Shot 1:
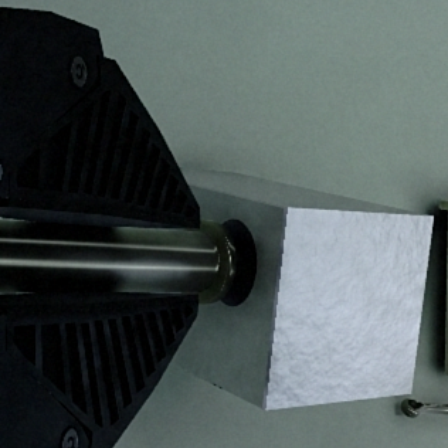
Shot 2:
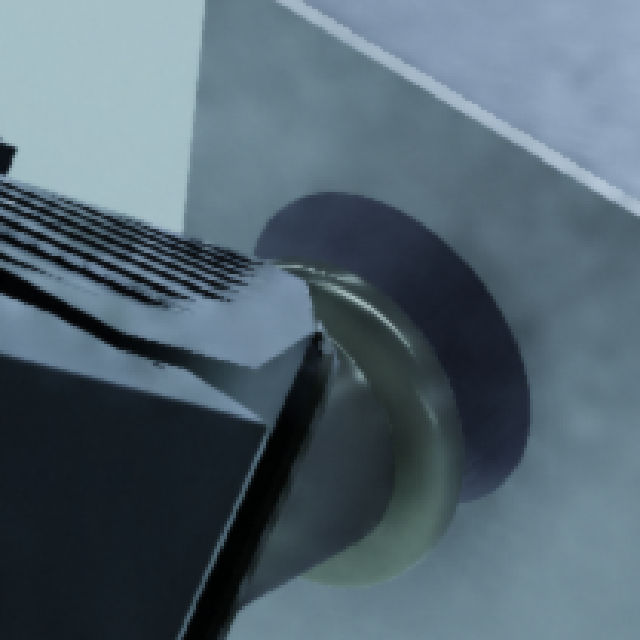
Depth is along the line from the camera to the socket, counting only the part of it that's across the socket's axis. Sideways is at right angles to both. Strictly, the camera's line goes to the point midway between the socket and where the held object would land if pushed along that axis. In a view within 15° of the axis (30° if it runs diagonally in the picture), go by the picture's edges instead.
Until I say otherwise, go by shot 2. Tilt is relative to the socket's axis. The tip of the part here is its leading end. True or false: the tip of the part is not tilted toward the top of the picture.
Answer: True

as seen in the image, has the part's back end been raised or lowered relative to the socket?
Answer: it's been raised.

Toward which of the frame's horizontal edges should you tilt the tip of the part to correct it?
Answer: Toward the top edge

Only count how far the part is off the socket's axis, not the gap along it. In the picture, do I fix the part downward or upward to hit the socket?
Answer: Fix it upward in the picture.

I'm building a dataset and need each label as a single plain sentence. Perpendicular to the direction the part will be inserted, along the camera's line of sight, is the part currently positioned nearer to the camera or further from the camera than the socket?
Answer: It is positioned further from the camera.

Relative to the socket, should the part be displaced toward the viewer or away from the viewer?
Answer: Toward the viewer

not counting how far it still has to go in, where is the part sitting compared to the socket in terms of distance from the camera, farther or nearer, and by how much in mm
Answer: farther, 1.4 mm

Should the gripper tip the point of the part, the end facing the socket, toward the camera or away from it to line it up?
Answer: Toward the camera

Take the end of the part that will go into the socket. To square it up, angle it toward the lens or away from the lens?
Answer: Toward the lens

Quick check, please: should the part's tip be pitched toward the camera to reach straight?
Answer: Yes
